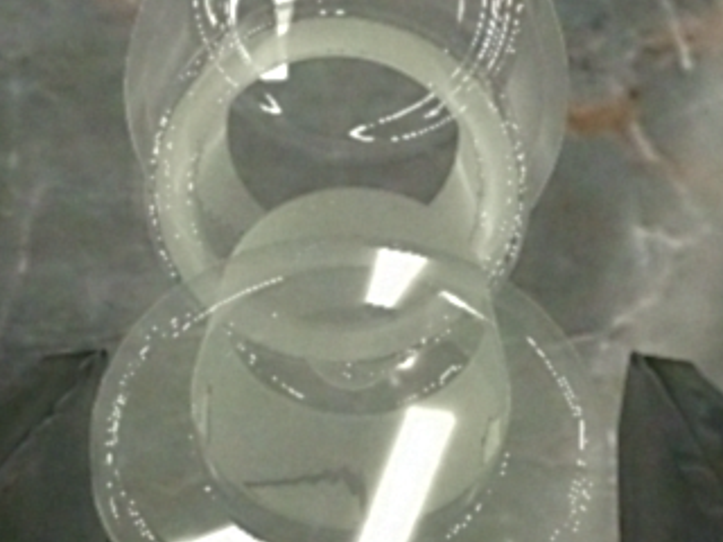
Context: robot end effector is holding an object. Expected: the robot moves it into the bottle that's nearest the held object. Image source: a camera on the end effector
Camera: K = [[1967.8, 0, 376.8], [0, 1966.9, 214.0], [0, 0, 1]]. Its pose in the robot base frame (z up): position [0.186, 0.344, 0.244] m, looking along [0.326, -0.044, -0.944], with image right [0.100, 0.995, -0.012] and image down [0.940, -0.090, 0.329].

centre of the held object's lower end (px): (354, 305)
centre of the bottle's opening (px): (337, 193)
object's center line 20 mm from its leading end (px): (348, 448)
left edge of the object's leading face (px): (218, 296)
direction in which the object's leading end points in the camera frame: [0.01, -0.49, 0.87]
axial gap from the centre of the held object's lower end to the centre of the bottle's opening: 11.2 mm
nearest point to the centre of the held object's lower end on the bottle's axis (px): (333, 237)
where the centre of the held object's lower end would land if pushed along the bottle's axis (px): (357, 258)
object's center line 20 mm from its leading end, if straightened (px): (348, 407)

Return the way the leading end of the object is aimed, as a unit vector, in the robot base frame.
[-0.17, 0.02, -0.98]

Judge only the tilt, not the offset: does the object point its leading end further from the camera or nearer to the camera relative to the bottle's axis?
nearer

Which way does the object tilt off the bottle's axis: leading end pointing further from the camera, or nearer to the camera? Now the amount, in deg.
nearer, 10°

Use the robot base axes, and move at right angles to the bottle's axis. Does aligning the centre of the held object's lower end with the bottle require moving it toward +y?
no

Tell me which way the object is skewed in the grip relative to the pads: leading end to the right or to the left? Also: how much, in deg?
0°

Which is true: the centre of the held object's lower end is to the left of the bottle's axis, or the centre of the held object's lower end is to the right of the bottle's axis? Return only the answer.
right

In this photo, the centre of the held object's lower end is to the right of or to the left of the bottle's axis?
right

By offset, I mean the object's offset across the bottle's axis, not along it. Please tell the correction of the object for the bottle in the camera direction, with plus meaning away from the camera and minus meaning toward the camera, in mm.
-5.9 mm

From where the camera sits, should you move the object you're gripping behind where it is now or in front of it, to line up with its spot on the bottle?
In front

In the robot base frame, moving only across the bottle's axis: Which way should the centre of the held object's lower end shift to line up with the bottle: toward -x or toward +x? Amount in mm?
-x, 6.2 mm
